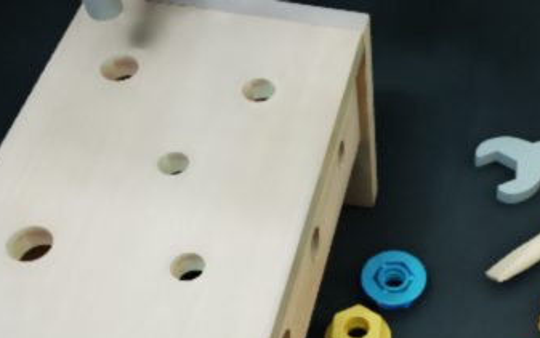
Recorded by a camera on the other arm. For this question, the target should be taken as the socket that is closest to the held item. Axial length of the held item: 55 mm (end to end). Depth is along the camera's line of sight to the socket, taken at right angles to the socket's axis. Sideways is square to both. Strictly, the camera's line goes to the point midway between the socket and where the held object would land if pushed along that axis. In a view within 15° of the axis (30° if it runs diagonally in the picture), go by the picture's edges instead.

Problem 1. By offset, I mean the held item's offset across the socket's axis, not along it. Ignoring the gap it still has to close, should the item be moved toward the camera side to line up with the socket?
Yes
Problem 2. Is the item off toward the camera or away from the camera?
away from the camera
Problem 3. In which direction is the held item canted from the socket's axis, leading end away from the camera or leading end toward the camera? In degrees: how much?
4° toward
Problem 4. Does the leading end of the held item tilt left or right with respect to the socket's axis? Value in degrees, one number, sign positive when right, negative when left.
2
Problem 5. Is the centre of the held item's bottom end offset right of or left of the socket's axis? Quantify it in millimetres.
3.1 mm right
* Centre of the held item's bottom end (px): x=106, y=10
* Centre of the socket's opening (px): x=119, y=67
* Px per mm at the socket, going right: 2.5
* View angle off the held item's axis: 57°
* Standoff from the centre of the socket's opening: 27.2 mm
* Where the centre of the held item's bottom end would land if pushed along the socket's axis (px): x=125, y=62
